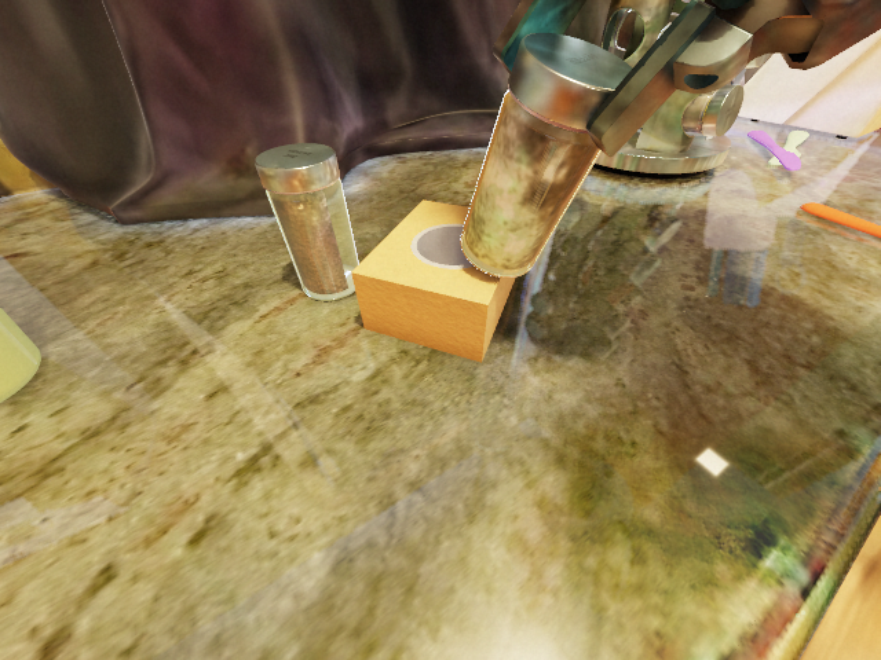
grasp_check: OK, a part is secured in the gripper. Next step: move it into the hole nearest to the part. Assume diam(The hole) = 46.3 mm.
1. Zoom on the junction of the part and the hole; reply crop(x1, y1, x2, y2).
crop(270, 0, 670, 400)
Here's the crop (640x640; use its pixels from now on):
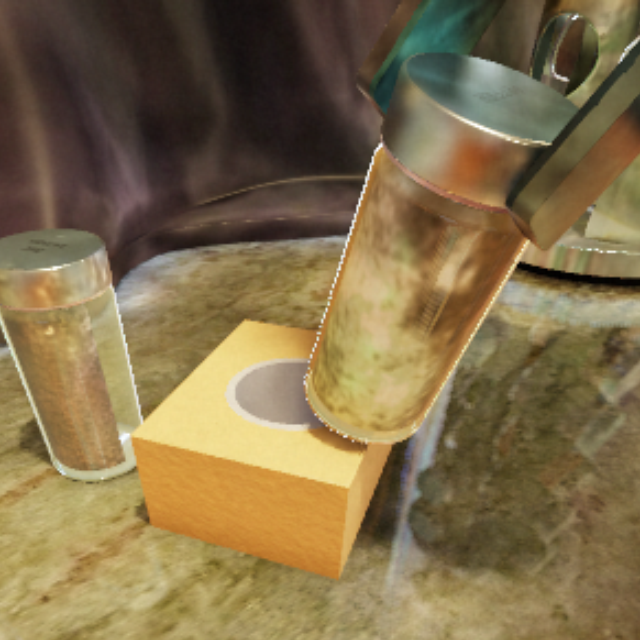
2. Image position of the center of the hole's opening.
[294, 390]
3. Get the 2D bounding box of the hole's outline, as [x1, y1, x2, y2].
[234, 362, 353, 424]
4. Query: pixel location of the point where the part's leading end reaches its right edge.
[419, 413]
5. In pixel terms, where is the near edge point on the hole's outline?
[289, 424]
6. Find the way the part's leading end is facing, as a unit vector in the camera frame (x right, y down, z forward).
[-0.19, 0.53, 0.83]
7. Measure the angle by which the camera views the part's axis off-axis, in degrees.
50 degrees
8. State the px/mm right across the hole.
2.6
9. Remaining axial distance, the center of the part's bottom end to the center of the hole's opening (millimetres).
6 mm
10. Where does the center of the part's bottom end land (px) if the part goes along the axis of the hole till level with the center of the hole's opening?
[360, 416]
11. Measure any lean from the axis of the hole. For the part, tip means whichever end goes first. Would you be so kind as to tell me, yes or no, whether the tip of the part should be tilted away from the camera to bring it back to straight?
No
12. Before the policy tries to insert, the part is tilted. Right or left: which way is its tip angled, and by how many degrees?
Left, 13 degrees
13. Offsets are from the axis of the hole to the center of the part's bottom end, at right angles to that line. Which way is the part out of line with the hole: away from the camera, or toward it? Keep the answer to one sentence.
It is out of line toward the camera.
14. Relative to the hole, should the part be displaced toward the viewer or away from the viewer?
Away from the viewer
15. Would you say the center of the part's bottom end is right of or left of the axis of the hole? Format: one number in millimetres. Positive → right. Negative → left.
26
